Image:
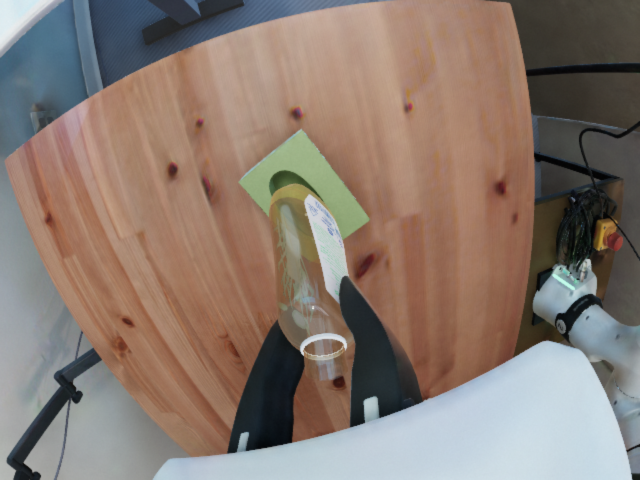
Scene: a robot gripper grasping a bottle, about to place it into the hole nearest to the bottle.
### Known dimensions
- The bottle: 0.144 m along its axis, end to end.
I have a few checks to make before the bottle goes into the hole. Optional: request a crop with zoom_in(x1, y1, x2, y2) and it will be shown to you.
zoom_in(130, 120, 450, 440)
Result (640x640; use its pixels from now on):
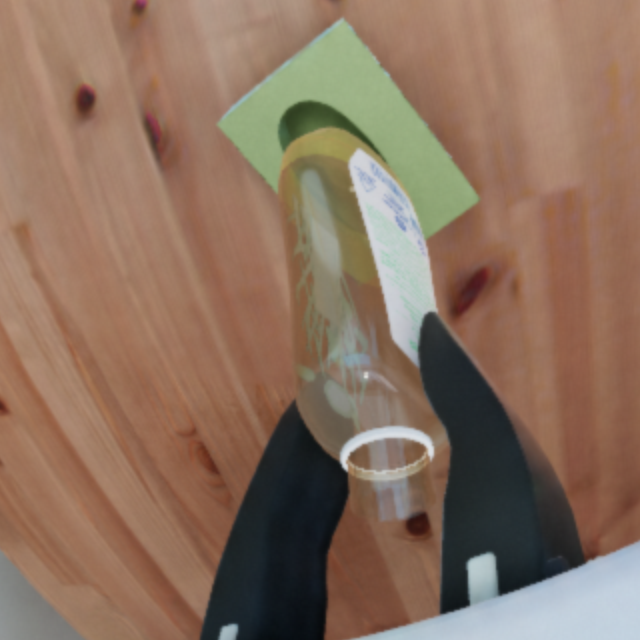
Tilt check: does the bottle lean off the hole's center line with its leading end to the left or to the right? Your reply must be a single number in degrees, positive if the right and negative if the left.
-1
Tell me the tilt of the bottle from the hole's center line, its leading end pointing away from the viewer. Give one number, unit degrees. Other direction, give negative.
-16
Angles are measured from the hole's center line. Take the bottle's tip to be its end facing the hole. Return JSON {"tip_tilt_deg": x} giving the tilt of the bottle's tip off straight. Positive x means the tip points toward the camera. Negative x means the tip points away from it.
{"tip_tilt_deg": 16}
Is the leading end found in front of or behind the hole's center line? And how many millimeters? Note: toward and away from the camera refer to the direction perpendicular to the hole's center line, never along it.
in front, 1.9 mm
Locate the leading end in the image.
[352, 186]
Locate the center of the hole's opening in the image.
[342, 170]
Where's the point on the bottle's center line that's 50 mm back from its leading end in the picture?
[361, 263]
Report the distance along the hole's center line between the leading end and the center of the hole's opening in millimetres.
Unclear from this far: roughly 24 to 54 mm. A closer look would settle it.
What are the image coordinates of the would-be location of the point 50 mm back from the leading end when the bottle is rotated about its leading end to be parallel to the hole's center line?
[356, 230]
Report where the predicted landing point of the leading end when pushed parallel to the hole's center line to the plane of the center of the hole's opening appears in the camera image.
[350, 166]
